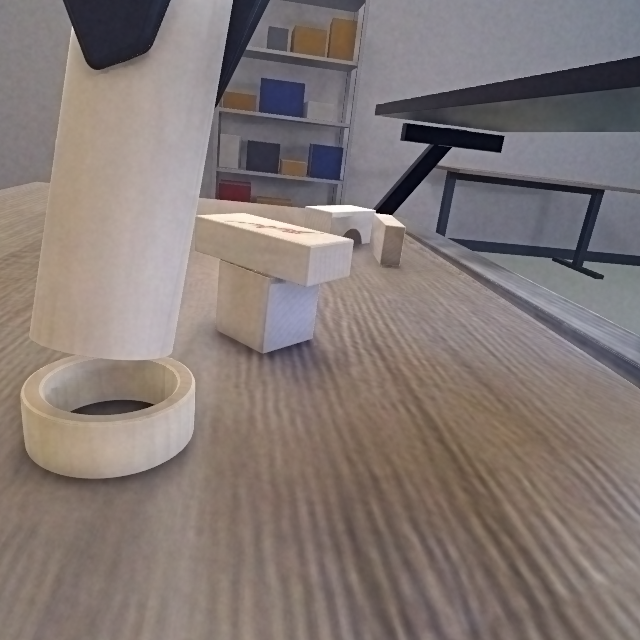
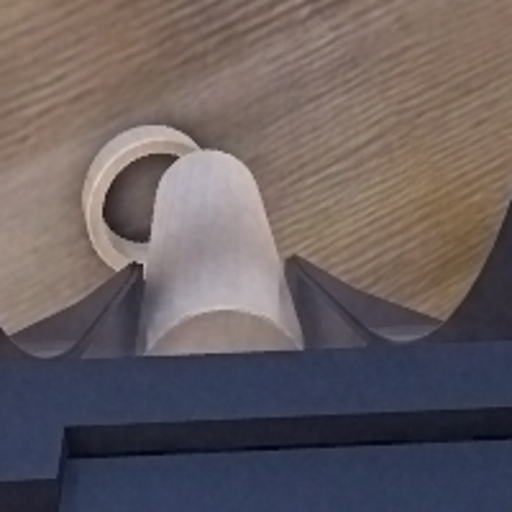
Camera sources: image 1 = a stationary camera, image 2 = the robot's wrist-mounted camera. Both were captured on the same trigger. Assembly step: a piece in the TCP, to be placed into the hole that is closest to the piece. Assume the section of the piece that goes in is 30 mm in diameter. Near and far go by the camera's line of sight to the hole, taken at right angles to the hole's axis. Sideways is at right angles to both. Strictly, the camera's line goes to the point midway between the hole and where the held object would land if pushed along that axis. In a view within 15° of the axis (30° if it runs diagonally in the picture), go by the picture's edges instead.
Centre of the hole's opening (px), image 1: [113, 380]
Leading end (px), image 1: [104, 342]
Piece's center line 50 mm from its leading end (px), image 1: [139, 118]
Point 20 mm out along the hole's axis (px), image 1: [111, 308]
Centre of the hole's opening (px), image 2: [156, 208]
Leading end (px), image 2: [207, 203]
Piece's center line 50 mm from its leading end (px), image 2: [213, 285]
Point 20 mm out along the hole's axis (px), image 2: [170, 235]
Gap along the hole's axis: 16 mm
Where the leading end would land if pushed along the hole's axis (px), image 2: [193, 183]
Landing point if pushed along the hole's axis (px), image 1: [106, 406]

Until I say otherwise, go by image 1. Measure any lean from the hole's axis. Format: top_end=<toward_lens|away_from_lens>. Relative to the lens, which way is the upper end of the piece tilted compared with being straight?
top_end=away_from_lens

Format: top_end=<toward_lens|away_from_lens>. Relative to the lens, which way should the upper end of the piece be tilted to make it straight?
top_end=toward_lens

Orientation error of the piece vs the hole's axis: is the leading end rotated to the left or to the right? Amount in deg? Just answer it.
Left, 9°

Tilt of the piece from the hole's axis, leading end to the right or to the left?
Left

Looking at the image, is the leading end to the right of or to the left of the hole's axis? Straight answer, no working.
Left

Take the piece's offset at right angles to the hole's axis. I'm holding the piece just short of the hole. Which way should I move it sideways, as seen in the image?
Right.

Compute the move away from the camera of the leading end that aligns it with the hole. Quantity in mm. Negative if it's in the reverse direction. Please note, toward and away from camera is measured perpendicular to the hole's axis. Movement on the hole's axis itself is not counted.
13
